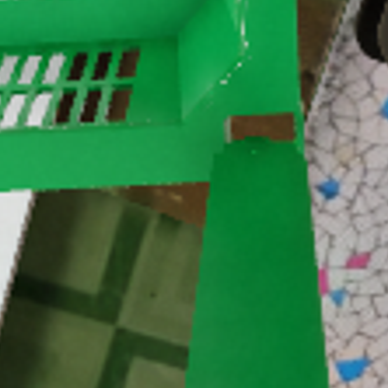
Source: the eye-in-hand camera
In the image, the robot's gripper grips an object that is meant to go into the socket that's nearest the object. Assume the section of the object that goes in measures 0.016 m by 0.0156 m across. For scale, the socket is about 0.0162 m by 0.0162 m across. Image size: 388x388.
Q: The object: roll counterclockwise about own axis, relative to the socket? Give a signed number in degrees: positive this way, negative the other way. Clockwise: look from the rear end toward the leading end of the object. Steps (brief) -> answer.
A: Across its leading end, its midline runs from [225, 176] to [297, 175]
Matched to the socket, that would run from [225, 177] to [297, 173]
So it's rolled about 2° clockwise
=> -2

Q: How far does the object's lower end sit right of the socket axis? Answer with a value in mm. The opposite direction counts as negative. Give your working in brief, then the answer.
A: Leading end at [261, 175], socket at [262, 149]
Gap along the axis ≈ 9.8 mm
Pushed straight in, it lands at [261, 160]
Its miss has a component of 0.8 px left
Scale that way ≈ 4.46 px/mm
Offset = 0.8 / 4.46 = 0.2 mm
=> -0.2
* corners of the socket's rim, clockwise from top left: [223, 116], [297, 112], [299, 181], [228, 185]
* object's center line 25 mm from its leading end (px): [261, 222]
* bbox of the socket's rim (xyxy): [223, 112, 299, 185]
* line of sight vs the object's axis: 21°
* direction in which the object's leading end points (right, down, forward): [0.00, -0.49, 0.87]
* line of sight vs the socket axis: 19°
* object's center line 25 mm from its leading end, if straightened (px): [261, 221]
